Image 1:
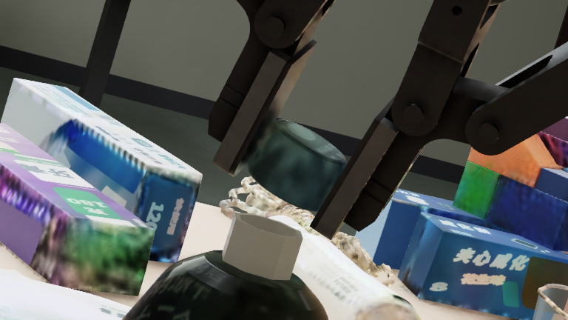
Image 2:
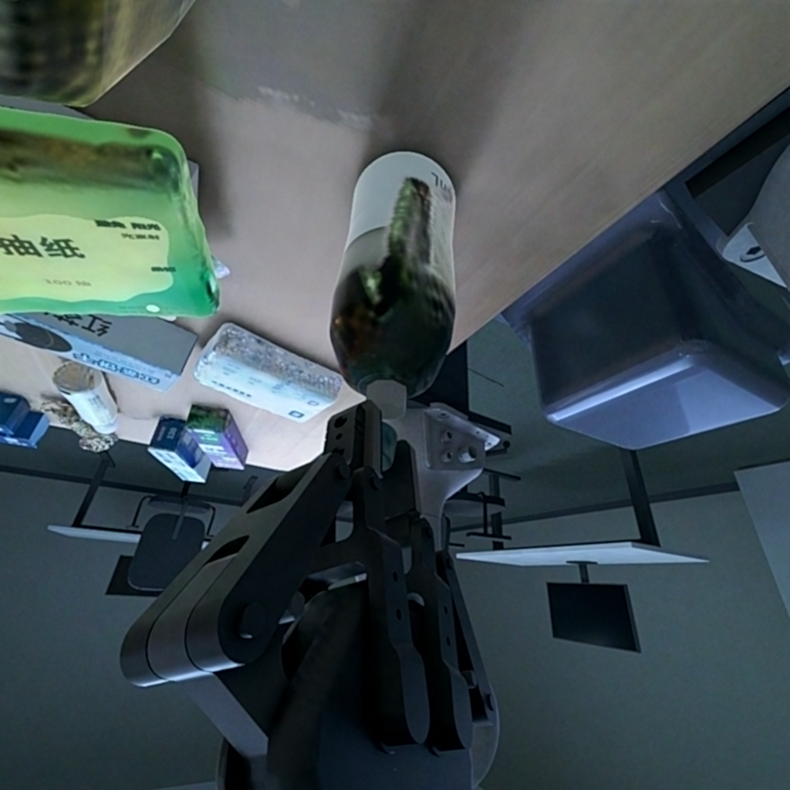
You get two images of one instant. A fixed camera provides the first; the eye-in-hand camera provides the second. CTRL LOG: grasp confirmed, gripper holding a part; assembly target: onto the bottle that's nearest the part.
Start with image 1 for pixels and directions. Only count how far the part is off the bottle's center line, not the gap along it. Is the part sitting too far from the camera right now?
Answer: Yes
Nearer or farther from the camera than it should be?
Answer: farther
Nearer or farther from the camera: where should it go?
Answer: nearer
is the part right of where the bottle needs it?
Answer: yes
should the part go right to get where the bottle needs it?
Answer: no
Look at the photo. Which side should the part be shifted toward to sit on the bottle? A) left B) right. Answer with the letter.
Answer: A
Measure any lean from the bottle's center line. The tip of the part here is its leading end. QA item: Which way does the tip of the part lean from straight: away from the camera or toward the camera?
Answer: The tip leans 3.9° away from the camera.
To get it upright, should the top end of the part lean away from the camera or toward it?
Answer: away
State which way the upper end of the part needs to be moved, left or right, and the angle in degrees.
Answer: Left, 12.3 degrees
